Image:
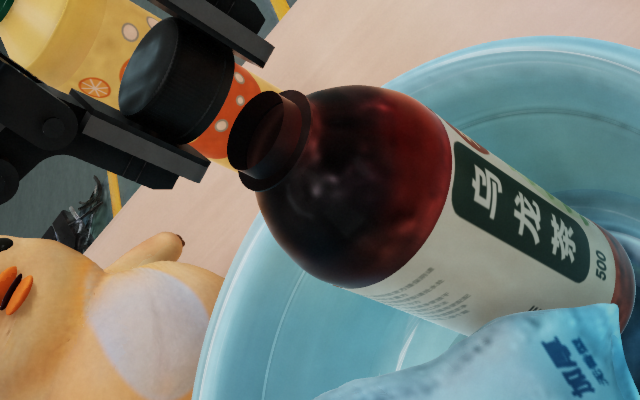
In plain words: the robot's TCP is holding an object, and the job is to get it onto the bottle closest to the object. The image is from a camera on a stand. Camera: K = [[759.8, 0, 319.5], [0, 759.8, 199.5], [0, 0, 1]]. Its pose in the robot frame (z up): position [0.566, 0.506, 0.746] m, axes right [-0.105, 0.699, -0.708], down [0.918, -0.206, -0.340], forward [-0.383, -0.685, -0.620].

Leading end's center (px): [200, 94]
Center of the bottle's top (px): [272, 139]
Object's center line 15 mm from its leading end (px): [155, 69]
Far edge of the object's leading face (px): [180, 84]
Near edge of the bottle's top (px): [300, 154]
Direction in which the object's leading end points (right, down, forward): [0.72, 0.36, 0.60]
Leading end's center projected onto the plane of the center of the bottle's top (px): [264, 128]
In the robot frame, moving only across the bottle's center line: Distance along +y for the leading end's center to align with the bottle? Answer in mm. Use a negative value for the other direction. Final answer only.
4.3
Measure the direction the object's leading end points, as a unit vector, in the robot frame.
[0.02, 0.02, -1.00]
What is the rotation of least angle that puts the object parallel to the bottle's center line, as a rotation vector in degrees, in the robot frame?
[-1, 1, 0]
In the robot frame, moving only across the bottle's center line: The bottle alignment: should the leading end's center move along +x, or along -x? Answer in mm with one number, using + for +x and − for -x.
5.1
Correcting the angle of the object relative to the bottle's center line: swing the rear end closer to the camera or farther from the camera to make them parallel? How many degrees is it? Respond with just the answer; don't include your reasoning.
Closer, 2°
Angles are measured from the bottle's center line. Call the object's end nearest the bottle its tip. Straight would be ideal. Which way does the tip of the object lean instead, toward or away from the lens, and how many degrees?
Toward the lens, 2°
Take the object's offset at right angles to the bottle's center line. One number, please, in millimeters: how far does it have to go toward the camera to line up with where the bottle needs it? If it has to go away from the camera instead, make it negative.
+6.4 mm
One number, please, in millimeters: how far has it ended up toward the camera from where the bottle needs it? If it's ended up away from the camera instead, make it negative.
-6.4 mm
